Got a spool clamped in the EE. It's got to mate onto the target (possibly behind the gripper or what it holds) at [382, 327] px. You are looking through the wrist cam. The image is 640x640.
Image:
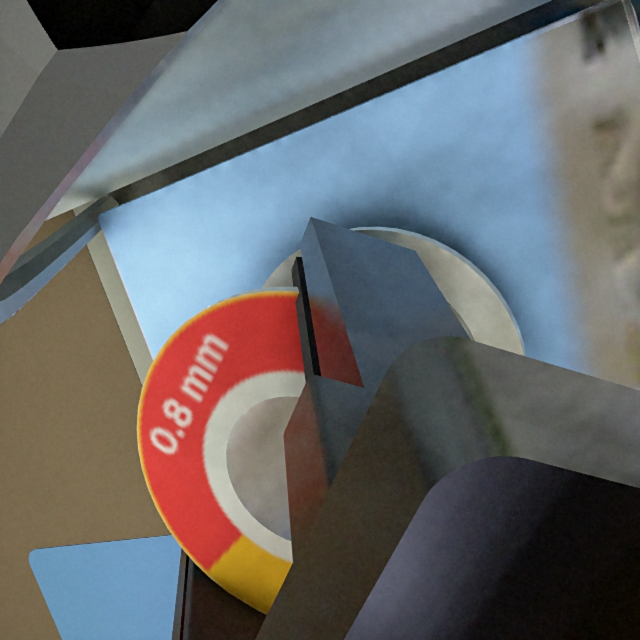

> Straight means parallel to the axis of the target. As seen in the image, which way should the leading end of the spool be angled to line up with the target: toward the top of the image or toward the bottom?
bottom
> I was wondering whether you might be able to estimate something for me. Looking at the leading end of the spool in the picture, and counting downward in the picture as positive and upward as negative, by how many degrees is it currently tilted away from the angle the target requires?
-2°
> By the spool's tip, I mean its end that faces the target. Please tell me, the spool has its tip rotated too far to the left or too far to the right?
Too far to the left.
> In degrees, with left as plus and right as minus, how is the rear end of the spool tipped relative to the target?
-3°
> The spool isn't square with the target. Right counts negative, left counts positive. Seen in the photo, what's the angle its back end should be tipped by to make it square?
3°
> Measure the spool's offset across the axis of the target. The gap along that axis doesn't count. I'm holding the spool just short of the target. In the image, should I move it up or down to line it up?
up
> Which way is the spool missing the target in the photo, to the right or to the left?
It's missing it to the right.
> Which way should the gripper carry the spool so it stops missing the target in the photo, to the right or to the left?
It should carry it to the left.
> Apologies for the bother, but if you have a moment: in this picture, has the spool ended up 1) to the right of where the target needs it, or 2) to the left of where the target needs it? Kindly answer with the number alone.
1
